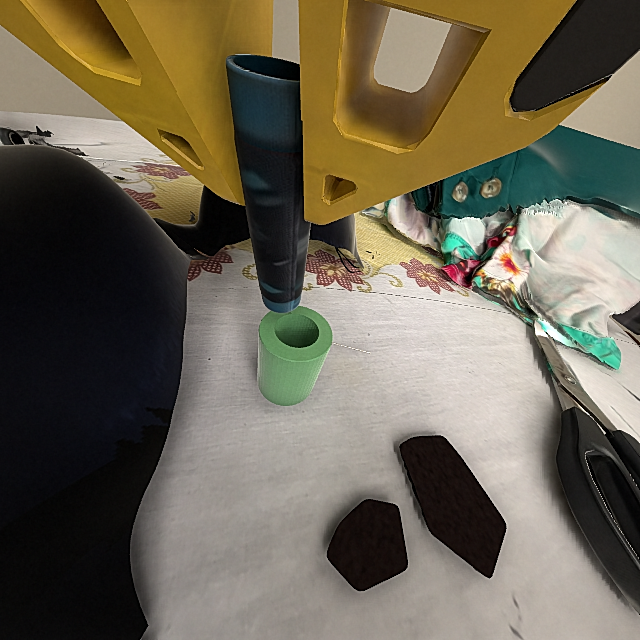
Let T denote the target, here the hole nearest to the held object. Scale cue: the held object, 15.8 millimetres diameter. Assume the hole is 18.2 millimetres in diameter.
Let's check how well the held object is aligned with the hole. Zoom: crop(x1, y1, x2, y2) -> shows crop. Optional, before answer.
crop(120, 70, 470, 420)
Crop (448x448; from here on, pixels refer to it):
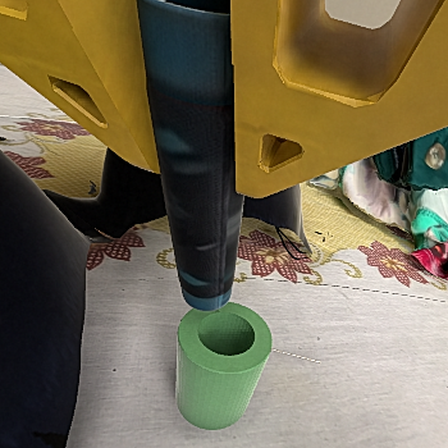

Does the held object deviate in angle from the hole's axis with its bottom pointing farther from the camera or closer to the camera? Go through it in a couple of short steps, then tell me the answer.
If it were straight, the held object would be seen about 50° from end-on
It's seen about 37° from end-on
Its upper end leans 50 - 37 = 13° closer to the camera, so its bottom points farther from the camera
So: farther

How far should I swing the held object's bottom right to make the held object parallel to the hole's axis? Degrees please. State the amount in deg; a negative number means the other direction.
-4

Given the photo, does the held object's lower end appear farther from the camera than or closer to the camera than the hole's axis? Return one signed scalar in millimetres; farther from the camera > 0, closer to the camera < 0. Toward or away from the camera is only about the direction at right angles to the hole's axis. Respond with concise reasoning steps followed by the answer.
Bottom at [207, 291], hole at [227, 332]
Gap along the axis ≈ 9.5 mm
Pushed straight in, it lands at [204, 313]
Its miss has a component of 15.2 px farther from the camera
Scale that way ≈ 2.23 px/mm
Offset = 15.2 / 2.23 = 6.8 mm
So: 6.8
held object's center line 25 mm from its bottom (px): [205, 223]
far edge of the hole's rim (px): [229, 312]
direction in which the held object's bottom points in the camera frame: [-0.14, 0.52, 0.84]
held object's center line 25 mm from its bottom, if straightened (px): [217, 211]
